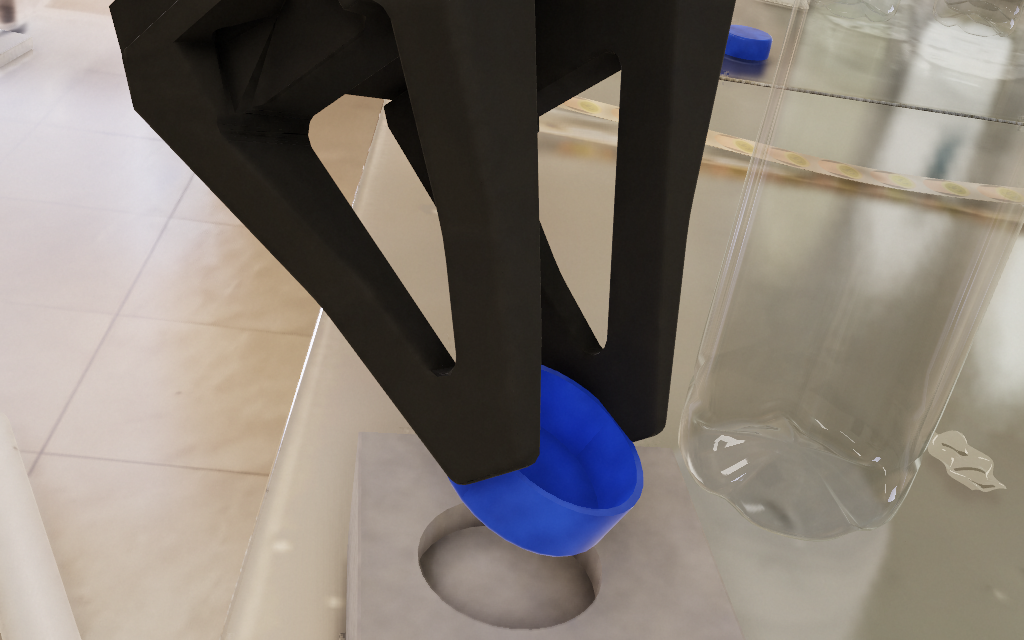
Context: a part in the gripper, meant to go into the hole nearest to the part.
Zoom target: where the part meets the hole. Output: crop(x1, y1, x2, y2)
crop(250, 220, 670, 640)
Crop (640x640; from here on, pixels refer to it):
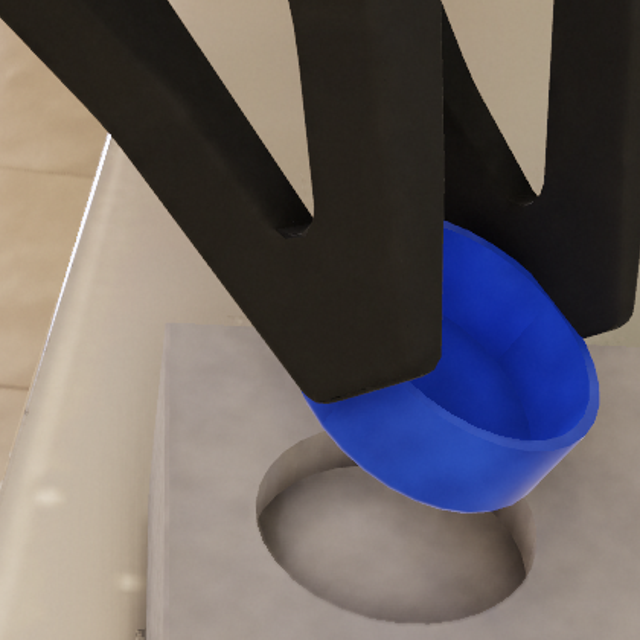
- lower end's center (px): (412, 397)
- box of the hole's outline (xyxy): [255, 424, 537, 623]
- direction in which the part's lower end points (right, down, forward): [-0.52, 0.70, 0.50]
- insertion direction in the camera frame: [-0.15, 0.85, 0.50]
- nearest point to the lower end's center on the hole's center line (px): (434, 329)
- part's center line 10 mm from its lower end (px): (466, 332)
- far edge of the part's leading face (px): (431, 311)
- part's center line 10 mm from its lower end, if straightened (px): (428, 316)
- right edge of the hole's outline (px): (537, 546)
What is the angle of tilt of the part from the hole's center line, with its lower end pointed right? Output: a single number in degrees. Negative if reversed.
-23
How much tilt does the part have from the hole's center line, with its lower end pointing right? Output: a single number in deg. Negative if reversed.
-23
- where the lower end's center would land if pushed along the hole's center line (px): (374, 590)
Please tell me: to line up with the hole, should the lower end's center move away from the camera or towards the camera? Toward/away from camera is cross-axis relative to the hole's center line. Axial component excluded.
away
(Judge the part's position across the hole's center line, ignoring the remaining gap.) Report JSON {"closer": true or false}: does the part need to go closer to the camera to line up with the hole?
{"closer": false}
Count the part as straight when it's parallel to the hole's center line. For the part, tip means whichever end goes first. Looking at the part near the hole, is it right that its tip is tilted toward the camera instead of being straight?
No
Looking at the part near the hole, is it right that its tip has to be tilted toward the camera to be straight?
Yes
